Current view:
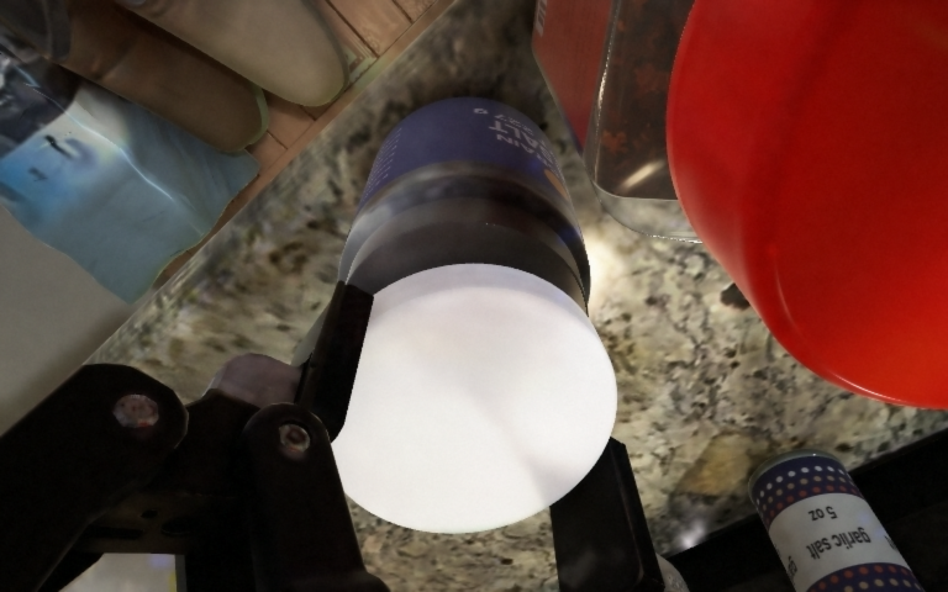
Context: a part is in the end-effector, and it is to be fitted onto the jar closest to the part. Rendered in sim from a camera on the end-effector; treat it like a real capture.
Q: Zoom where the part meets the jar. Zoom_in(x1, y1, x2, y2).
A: zoom_in(230, 112, 710, 592)
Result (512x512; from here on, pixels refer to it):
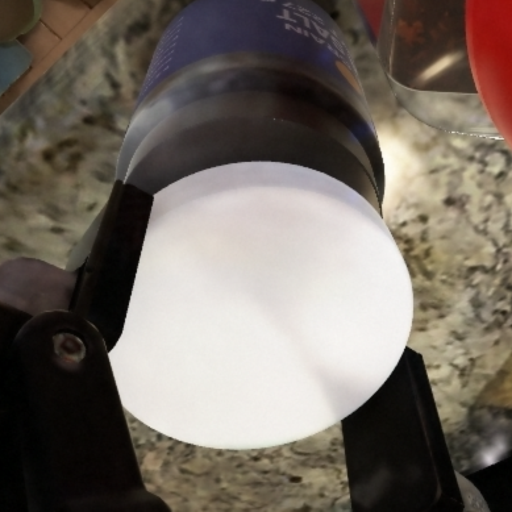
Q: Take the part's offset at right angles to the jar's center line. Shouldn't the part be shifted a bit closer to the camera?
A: Yes
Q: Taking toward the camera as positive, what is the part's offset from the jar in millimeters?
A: -11 mm
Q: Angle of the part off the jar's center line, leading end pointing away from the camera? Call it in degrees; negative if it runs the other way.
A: 8
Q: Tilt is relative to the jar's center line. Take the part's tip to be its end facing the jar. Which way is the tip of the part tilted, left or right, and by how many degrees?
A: Left, 5 degrees
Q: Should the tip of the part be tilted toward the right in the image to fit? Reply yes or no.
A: yes
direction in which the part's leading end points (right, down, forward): [-0.10, -0.44, 0.89]
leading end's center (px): [251, 300]
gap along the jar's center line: 9 mm
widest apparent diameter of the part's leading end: 306 px
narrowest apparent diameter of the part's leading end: 251 px
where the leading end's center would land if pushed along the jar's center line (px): [251, 273]
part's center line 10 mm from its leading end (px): [255, 329]
